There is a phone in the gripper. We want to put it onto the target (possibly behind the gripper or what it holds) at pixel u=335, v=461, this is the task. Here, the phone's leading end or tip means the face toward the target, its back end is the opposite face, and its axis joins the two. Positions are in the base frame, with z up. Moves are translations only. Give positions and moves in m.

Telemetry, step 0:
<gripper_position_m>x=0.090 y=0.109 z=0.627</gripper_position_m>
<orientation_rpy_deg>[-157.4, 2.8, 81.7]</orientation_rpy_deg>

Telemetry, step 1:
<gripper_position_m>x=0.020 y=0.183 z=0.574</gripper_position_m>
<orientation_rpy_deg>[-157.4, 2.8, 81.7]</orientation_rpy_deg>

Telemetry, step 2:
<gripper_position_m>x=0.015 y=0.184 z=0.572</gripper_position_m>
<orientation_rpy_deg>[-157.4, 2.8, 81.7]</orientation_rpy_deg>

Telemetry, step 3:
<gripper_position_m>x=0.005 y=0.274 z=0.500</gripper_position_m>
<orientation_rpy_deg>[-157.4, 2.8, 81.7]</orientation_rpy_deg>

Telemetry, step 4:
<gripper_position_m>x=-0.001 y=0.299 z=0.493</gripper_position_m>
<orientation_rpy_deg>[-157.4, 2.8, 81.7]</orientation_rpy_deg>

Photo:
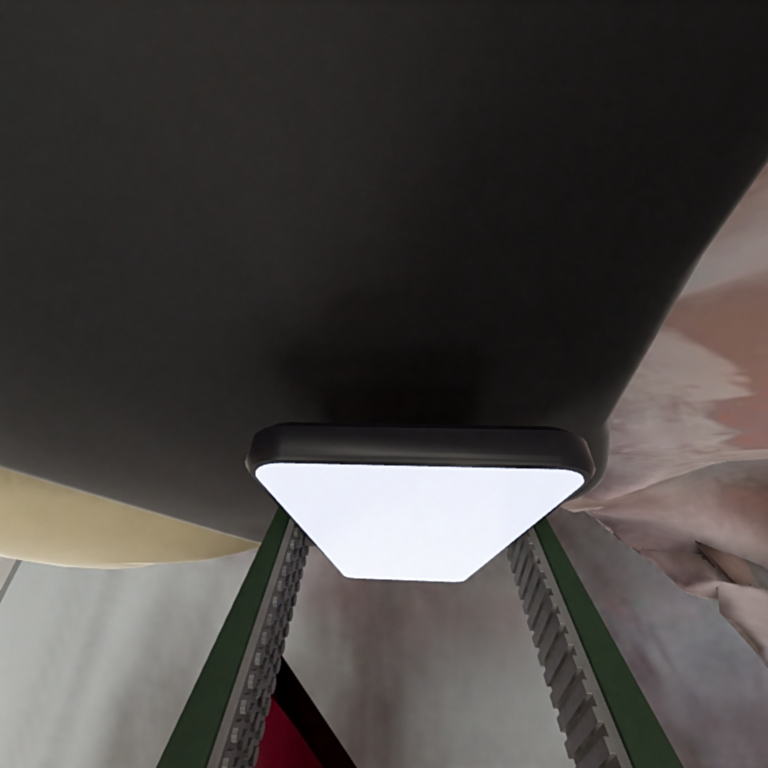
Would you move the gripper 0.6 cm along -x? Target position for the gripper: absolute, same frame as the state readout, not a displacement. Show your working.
Now at x=-0.001 y=0.299 z=0.493
Move by x=-0.006 y=0.000 z=0.000
x: -0.001 - 0.006 = -0.007
y: 0.299 + 0.000 = 0.299
z: 0.493 + 0.000 = 0.493
Answer: x=-0.007 y=0.299 z=0.493
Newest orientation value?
[-157.4, 2.8, 81.7]
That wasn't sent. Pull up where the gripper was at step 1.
x=0.020 y=0.183 z=0.574
